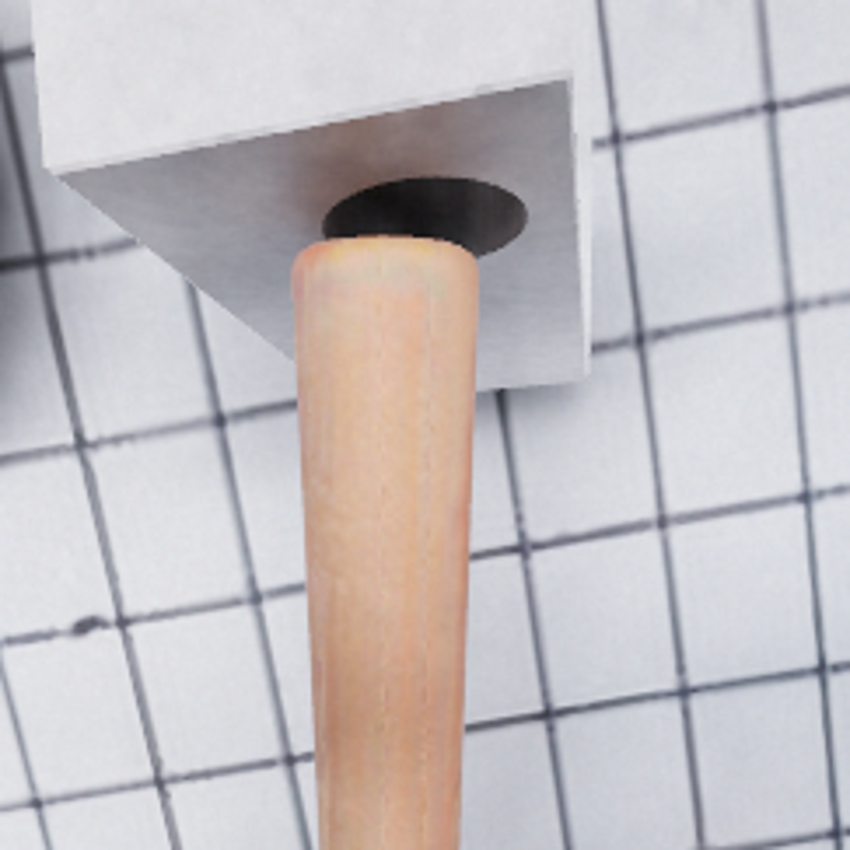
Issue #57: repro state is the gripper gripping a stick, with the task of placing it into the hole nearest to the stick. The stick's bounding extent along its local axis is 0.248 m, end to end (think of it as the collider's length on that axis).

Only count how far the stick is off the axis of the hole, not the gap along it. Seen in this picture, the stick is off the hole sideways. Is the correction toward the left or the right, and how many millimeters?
Toward the right, 5.9 mm
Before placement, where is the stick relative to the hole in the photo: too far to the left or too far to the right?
It's too far to the left.
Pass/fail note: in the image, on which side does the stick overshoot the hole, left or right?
Left
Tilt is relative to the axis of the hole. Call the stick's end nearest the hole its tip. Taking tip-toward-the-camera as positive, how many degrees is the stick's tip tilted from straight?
13 degrees
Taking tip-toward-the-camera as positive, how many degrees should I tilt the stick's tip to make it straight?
-13 degrees
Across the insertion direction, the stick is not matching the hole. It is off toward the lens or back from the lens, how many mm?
Toward the lens, 5.0 mm.
